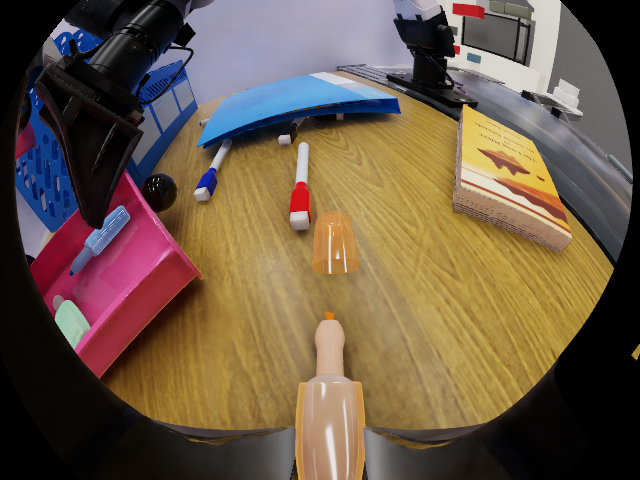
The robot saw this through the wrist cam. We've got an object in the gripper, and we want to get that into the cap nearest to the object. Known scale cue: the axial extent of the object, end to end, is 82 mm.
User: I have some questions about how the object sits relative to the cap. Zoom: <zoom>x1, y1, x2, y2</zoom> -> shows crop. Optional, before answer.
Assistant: <zoom>260, 240, 440, 420</zoom>
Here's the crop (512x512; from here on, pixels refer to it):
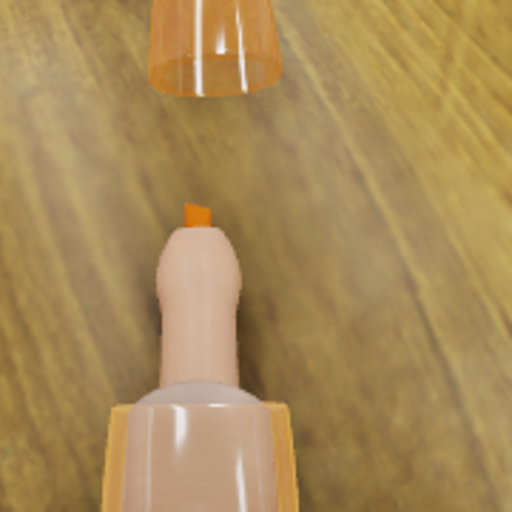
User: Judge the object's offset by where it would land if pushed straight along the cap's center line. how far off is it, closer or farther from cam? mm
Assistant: closer, 3 mm
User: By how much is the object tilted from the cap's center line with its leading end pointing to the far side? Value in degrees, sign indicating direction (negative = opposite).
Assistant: +1.9
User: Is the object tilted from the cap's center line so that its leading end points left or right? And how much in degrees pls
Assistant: Right, 0.9°
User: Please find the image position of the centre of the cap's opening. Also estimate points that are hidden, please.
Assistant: (215, 76)
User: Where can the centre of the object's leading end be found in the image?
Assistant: (197, 203)
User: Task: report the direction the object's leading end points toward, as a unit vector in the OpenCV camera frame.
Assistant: [0.01, -0.76, 0.66]
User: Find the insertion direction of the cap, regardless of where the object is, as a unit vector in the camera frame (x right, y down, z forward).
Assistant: [-0.01, -0.78, 0.63]
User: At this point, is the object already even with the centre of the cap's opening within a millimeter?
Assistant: No
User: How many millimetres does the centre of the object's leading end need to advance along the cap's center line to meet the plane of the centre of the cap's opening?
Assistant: 26 mm
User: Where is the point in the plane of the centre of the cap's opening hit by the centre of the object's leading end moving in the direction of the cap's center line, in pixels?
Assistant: (192, 69)
